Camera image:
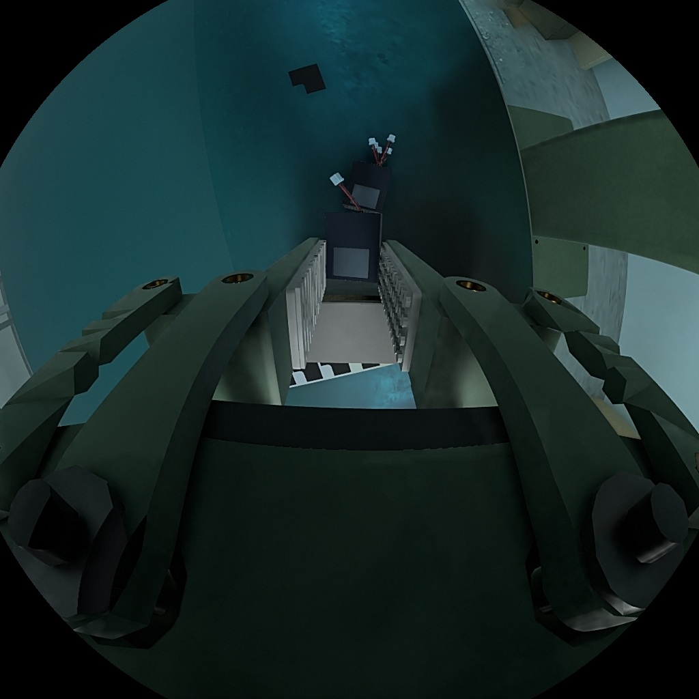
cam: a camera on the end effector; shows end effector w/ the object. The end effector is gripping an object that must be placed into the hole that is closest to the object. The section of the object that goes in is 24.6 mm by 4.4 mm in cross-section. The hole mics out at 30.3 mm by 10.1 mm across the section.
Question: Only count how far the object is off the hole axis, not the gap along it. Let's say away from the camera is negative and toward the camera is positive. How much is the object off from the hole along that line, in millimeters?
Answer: +8 mm
